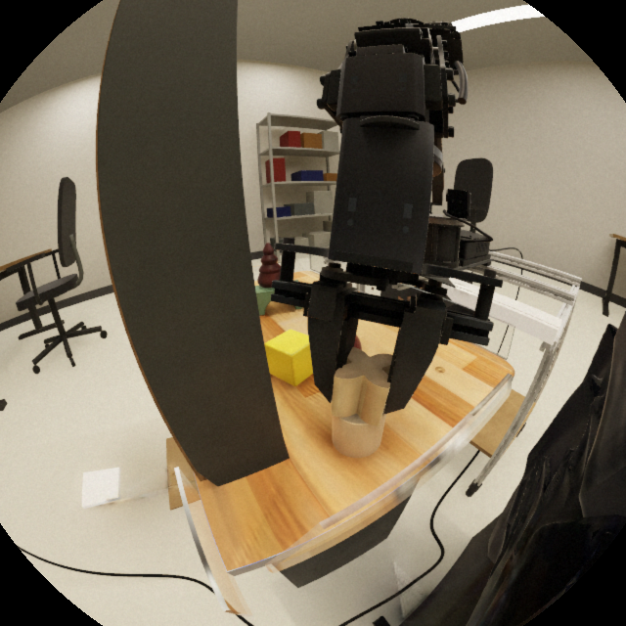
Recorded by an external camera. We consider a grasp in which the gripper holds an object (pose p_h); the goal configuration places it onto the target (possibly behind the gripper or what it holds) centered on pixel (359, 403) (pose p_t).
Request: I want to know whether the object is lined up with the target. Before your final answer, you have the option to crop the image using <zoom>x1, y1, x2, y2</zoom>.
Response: <zoom>300, 330, 410, 440</zoom>
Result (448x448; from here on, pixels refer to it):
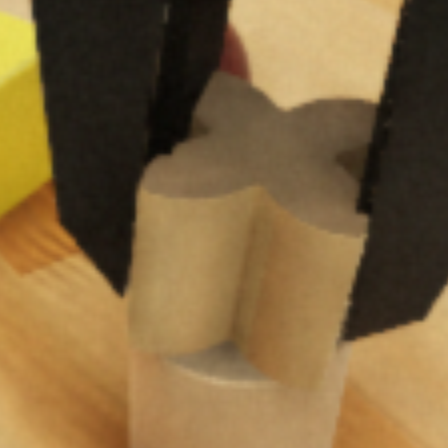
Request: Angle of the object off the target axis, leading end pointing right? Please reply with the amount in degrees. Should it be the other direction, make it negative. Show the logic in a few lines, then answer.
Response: Leading end at x=242, y=301
20 mm back along its center line: x=265, y=181
If it were straight, that would be at x=251, y=175
The difference has a component of 13.5 px right
At about 8.86 px/mm, that's 13.5 / 8.86 = 1.5 mm
Its tail end leans asin(1.5 / 20) = 4° that way, so its leading end points left
Final answer: -4
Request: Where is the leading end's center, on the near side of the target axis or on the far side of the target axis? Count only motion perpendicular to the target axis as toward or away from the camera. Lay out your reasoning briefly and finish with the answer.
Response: Leading end at x=242, y=301, target at x=244, y=300
Gap along the axis ≈ 1.8 mm
Pushed straight on, it lands at x=241, y=310
Its miss has a component of 10.3 px to the near side
Scale that way ≈ 5.44 px/mm
Offset = 10.3 / 5.44 = 1.9 mm
Final answer: near side
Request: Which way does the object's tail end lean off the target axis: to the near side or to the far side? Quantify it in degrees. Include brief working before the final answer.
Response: Leading end at x=242, y=301
20 mm back along its center line: x=265, y=181
If it were straight, that would be at x=251, y=175
The difference has a component of 4.8 px to the near side
At about 5.33 px/mm, that's 4.8 / 5.33 = 0.9 mm
Its tail end leans asin(0.9 / 20) = 3° that way, so its leading end points to the far side
Final answer: 3° to the near side
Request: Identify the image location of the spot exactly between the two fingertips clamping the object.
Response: x=251, y=255
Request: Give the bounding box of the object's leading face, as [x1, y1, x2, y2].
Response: [120, 218, 350, 395]
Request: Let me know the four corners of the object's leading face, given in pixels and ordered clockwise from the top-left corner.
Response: x=174, y=218, x=350, y=256, x=321, y=395, x=120, y=347
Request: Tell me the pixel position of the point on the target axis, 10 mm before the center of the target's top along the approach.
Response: x=248, y=242
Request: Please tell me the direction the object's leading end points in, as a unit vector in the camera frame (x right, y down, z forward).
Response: [-0.02, 0.89, 0.46]
